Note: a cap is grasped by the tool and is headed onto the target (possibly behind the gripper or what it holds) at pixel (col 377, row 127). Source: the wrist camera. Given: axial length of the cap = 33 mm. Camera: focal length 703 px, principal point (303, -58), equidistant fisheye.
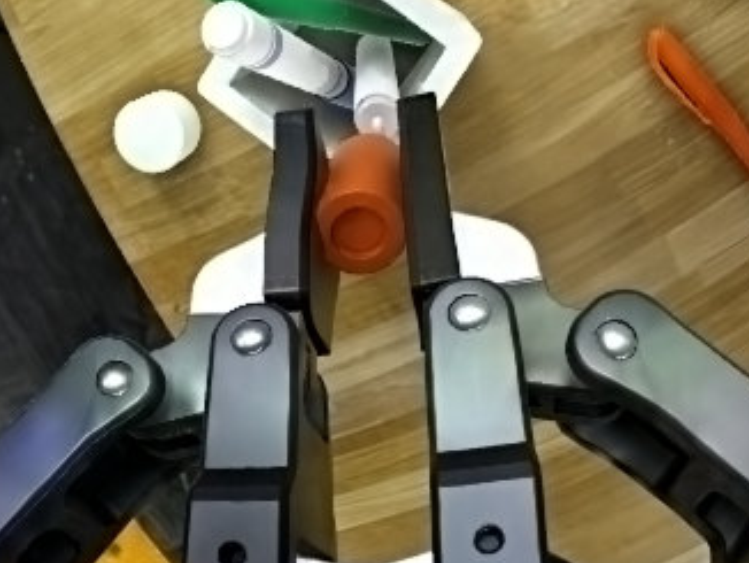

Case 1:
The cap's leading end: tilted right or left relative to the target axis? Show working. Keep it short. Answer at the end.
Leading end at (368, 171)
30 mm back along its center line: (360, 226)
If it were straight, that would be at (353, 223)
The difference has a component of 6.5 px right
At about 6.42 px/mm, that's 6.5 / 6.42 = 1.0 mm
Its rear end leans asin(1.0 / 30) = 2° that way, so its leading end points left
Answer: left
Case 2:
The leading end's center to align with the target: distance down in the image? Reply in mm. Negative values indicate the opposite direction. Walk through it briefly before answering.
Leading end at (368, 171), target at (377, 127)
Gap along the axis ≈ 59.9 mm
Pushed straight on, it lands at (384, 113)
Its miss has a component of 14.4 px up in the image
Scale that way ≈ 3.47 px/mm
Offset = 14.4 / 3.47 = 4.1 mm
Answer: 4.1
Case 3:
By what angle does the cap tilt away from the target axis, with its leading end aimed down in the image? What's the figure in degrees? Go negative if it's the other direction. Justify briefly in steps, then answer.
Leading end at (368, 171)
30 mm back along its center line: (360, 226)
If it were straight, that would be at (353, 223)
The difference has a component of 3.8 px down in the image
At about 5.89 px/mm, that's 3.8 / 5.89 = 0.6 mm
Its rear end leans asin(0.6 / 30) = 1° that way, so its leading end points up in the image
Answer: -1
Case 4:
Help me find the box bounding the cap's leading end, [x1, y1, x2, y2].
[328, 133, 408, 208]
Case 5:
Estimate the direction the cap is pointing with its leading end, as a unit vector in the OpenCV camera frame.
[0.13, 0.03, 0.99]
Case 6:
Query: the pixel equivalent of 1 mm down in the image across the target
3.4
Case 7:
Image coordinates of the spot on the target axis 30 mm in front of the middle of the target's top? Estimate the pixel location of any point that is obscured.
(369, 154)
